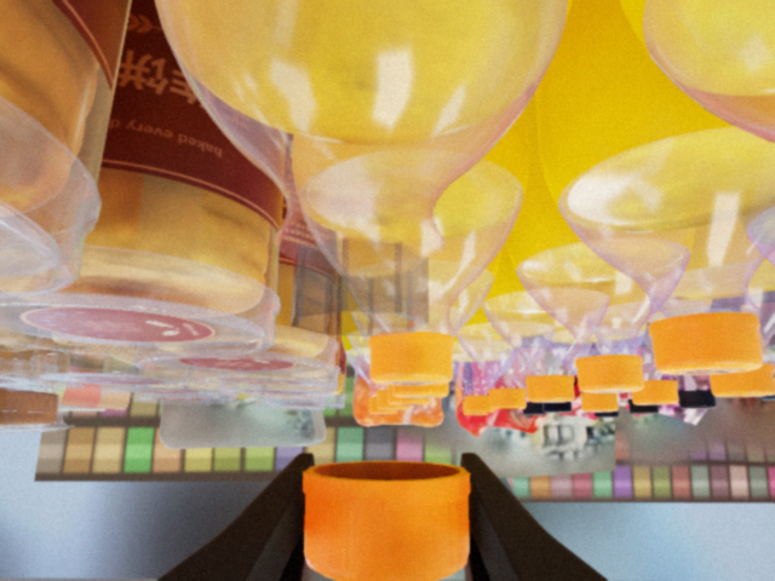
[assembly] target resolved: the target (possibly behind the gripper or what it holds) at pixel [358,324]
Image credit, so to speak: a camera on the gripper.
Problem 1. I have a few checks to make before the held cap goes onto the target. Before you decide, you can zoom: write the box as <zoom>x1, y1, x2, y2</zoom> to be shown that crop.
<zoom>190, 140, 630, 580</zoom>
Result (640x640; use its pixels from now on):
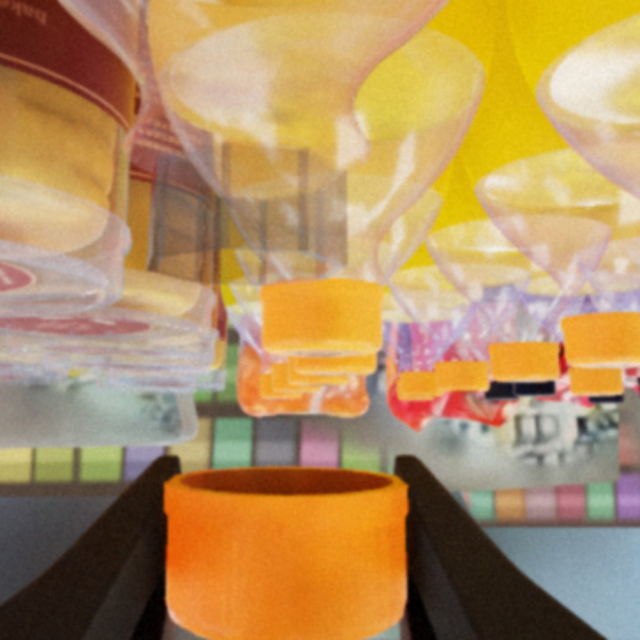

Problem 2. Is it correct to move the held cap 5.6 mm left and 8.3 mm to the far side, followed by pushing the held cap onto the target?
No. That move goes the wrong way. Tilt the held cap's tail end 3° to the near side, pivoting on its leading end. Shift the held cap 5.6 mm left and 8.3 mm to the near side. Then slide it straight on.
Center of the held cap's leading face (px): x=286, y=479
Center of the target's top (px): x=245, y=268
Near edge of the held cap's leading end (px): x=290, y=497
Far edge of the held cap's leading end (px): x=283, y=466
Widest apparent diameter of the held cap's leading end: 244 px
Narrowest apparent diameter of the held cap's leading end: 31 px
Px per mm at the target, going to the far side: 1.5
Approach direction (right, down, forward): [0.01, -0.97, 0.25]
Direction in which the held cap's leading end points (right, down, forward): [0.00, -0.98, 0.20]
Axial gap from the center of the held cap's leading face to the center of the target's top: 26.4 mm
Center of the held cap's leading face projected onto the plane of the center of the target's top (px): x=287, y=280
